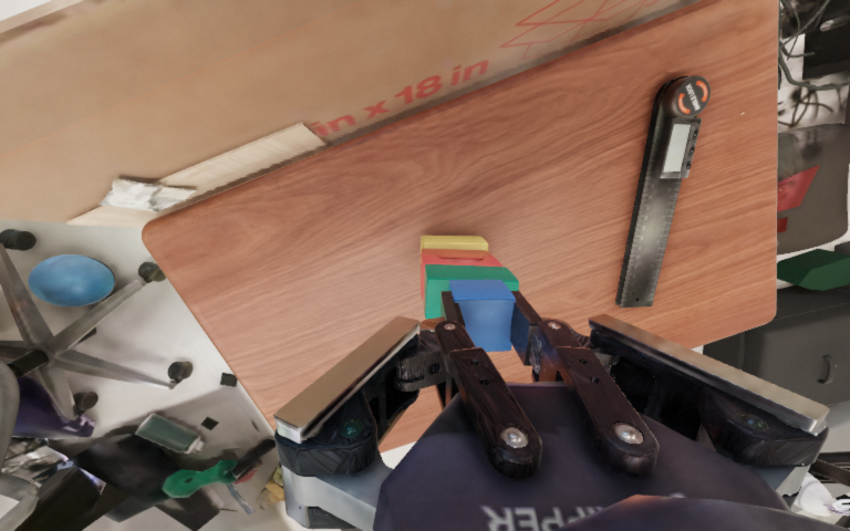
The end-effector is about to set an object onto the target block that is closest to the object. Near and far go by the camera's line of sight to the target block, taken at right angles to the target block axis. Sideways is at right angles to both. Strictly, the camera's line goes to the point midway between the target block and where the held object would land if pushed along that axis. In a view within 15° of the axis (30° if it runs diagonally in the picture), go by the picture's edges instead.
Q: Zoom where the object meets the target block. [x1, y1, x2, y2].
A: [390, 200, 580, 390]
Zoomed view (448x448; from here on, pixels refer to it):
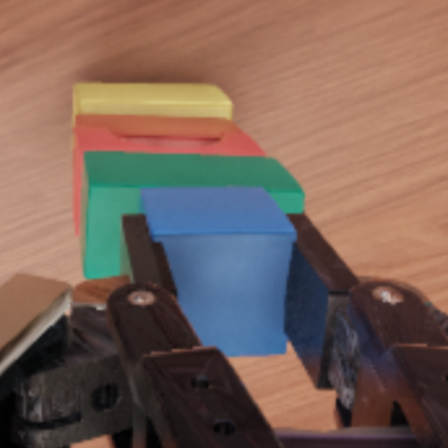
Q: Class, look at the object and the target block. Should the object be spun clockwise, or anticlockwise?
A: clockwise
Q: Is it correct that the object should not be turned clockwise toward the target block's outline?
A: No
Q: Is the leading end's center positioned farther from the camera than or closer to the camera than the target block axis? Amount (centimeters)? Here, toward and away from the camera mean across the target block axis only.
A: Closer, 0.80 cm
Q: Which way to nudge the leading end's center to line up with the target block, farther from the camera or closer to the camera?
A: Farther
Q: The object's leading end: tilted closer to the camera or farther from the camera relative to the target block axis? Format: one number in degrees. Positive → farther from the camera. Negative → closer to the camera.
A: 2
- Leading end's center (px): (198, 241)
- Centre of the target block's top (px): (194, 236)
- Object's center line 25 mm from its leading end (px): (219, 289)
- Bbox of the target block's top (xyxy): [82, 183, 308, 285]
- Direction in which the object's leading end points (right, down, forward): [-0.03, -0.29, 0.96]
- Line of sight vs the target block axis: 27°
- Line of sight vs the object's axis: 26°
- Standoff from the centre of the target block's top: 1.90 cm
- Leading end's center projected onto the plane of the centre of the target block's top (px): (184, 211)
